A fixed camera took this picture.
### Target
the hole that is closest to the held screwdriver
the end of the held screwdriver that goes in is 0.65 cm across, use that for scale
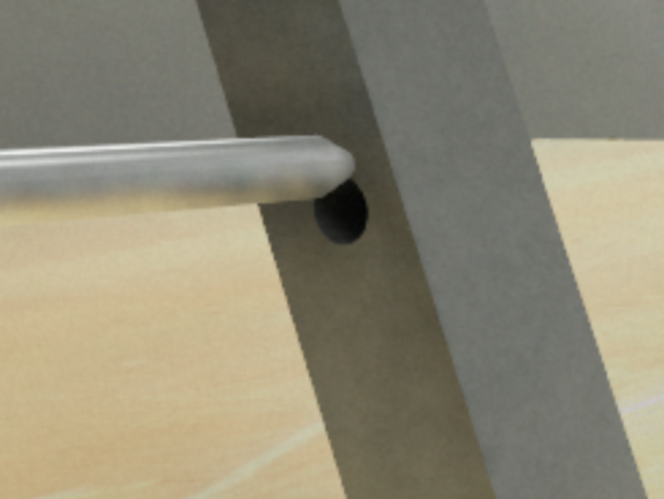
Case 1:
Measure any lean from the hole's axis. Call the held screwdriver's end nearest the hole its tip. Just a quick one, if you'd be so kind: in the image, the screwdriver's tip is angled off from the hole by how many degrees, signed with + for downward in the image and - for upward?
+4°
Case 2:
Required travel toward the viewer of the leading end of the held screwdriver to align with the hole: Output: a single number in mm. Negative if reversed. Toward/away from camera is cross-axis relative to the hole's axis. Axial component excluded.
-4
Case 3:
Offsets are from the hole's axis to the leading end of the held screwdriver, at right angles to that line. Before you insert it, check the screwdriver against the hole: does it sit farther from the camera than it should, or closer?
Closer
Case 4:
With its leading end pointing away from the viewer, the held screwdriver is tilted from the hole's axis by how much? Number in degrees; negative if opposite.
-5
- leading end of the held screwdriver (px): (344,164)
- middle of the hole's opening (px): (340,210)
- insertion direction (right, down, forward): [0.60, -0.09, 0.79]
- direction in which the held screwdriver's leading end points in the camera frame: [0.68, -0.03, 0.73]
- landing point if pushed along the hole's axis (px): (364,161)
